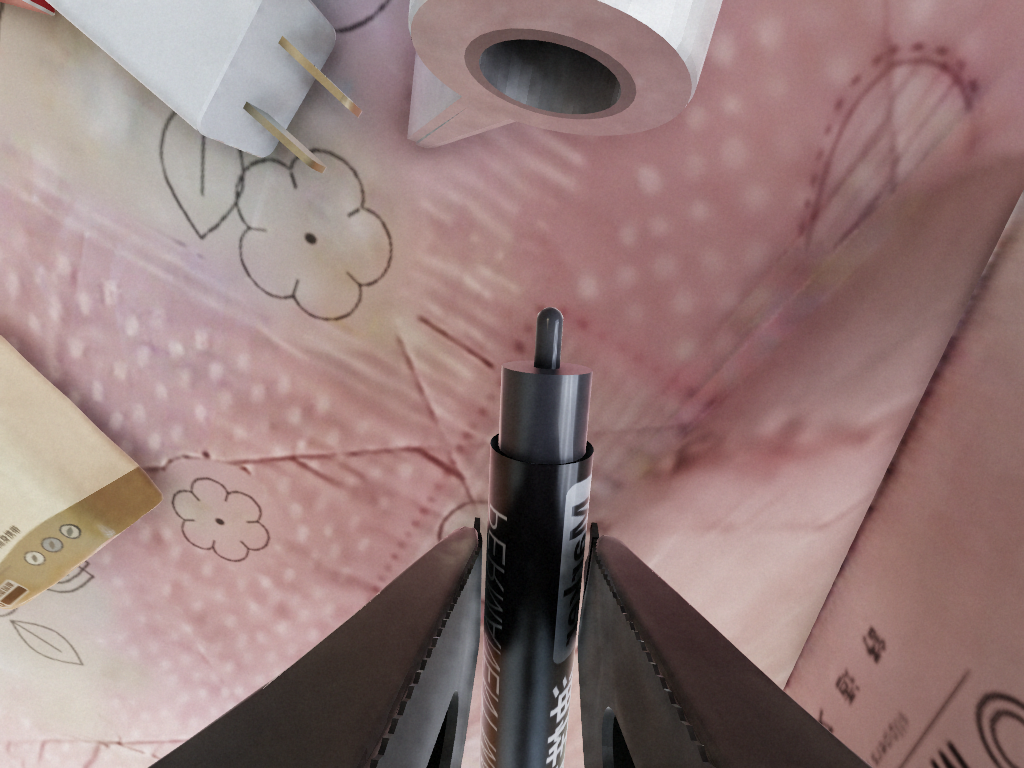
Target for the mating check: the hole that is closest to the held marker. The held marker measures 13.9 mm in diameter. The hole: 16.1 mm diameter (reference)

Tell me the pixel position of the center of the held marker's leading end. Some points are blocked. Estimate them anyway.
(550, 306)
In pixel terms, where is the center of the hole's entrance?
(549, 83)
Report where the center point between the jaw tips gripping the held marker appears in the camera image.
(532, 566)
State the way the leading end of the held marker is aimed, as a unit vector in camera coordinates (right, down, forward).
[0.05, -0.98, -0.20]
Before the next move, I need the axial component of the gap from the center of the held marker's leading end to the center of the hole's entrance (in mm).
23.8 mm
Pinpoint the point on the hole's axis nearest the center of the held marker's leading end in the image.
(507, 295)
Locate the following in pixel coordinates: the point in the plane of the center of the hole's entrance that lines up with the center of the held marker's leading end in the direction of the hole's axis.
(603, 83)
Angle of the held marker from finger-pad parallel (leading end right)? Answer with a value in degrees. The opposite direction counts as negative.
0
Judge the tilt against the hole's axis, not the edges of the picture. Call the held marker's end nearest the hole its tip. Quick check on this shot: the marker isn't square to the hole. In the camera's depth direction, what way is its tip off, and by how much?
Away from the camera, 6°
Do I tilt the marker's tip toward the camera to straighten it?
Yes.
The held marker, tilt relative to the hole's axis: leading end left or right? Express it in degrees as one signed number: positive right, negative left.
-9
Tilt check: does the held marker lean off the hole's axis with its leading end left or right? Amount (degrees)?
Left, 9°
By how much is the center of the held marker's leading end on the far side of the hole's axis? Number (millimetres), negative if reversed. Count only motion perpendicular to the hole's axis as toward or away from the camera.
-2.5
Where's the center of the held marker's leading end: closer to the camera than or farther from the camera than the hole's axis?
Closer
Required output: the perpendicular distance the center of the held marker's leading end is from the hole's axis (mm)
6.2 mm
